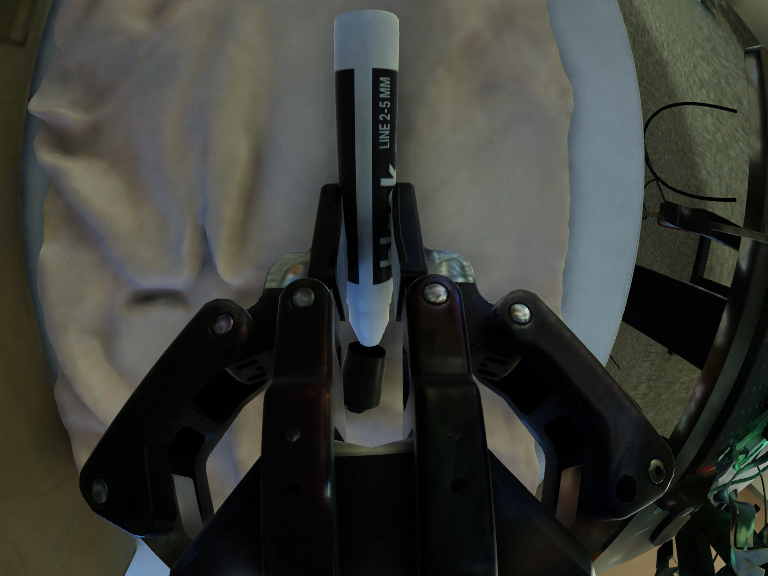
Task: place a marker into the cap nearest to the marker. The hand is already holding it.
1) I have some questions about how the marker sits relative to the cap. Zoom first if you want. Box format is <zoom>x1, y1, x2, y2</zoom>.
<zoom>260, 220, 430, 390</zoom>
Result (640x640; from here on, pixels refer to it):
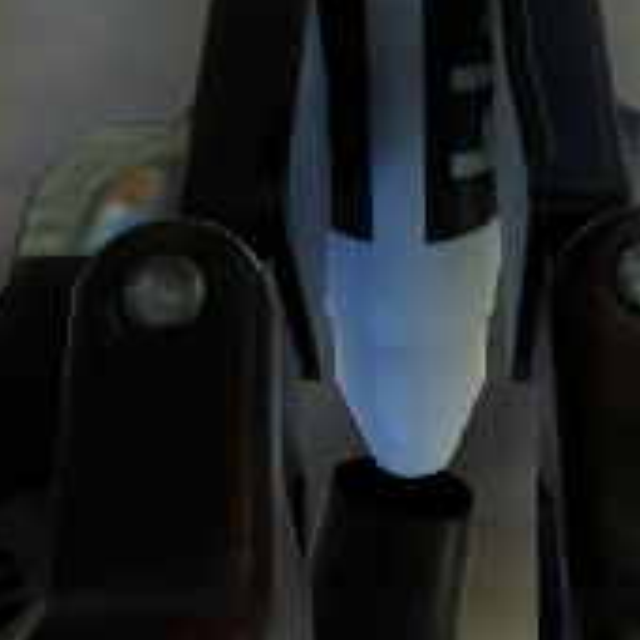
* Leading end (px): [412, 451]
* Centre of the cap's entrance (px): [403, 487]
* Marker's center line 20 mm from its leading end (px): [408, 281]
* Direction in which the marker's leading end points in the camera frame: [-0.01, 0.87, 0.50]
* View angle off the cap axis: 64 degrees
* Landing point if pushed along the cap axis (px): [403, 499]

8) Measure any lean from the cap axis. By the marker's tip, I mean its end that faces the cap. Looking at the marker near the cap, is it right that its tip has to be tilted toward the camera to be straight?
Yes

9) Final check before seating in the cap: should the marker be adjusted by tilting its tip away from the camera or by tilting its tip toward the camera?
It should be adjusted by tilting its tip 15° toward the camera.

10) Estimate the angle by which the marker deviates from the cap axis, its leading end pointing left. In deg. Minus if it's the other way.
-10

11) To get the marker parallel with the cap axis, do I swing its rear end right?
Yes

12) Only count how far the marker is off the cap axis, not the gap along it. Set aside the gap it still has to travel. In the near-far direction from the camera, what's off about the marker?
It's too near the camera.

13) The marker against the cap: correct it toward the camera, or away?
away
